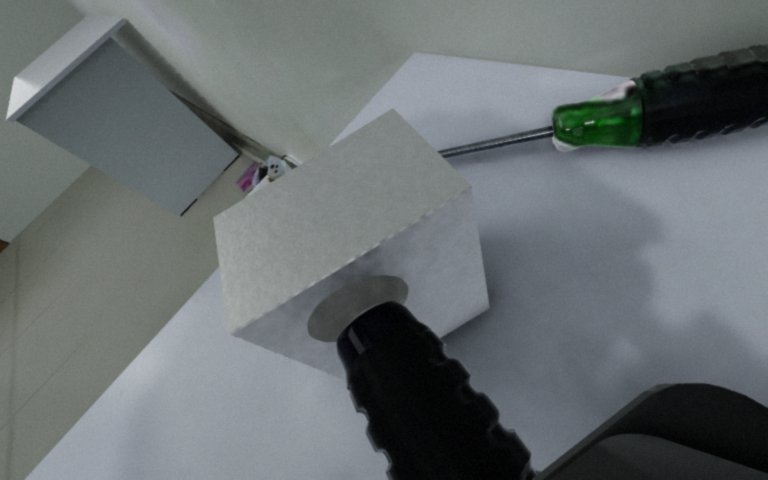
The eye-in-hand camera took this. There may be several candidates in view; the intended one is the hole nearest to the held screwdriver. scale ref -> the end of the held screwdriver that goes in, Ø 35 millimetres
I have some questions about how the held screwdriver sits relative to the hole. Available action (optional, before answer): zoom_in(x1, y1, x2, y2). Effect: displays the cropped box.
zoom_in(200, 140, 540, 480)
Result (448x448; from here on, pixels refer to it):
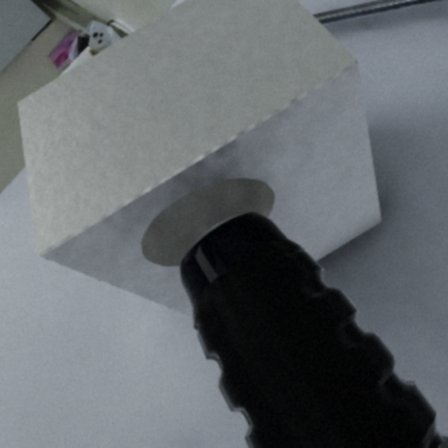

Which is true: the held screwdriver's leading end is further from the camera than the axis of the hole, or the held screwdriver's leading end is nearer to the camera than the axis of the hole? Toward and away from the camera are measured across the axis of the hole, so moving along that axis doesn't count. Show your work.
Leading end at (216, 234), hole at (211, 225)
Gap along the axis ≈ 5.0 mm
Pushed straight in, it lands at (209, 219)
Its miss has a component of 6.3 px nearer to the camera
Scale that way ≈ 1.78 px/mm
Offset = 6.3 / 1.78 = 3.5 mm
=> Nearer

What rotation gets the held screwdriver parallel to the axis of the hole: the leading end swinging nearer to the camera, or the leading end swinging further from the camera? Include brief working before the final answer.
If it were straight, the held screwdriver would be seen about 63° from end-on
It's seen about 70° from end-on
Its tail end leans 70 - 63 = 7° further from the camera, so its leading end points nearer to the camera
=> Further

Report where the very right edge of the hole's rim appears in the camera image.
(274, 195)

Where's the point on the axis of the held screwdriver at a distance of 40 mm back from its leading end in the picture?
(313, 384)

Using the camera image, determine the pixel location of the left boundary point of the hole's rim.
(144, 257)

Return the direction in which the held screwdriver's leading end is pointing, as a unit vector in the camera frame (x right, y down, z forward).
[-0.55, -0.68, 0.48]

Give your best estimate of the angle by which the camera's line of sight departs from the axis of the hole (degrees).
62 deg

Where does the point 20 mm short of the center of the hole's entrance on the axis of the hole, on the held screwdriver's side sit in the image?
(241, 292)
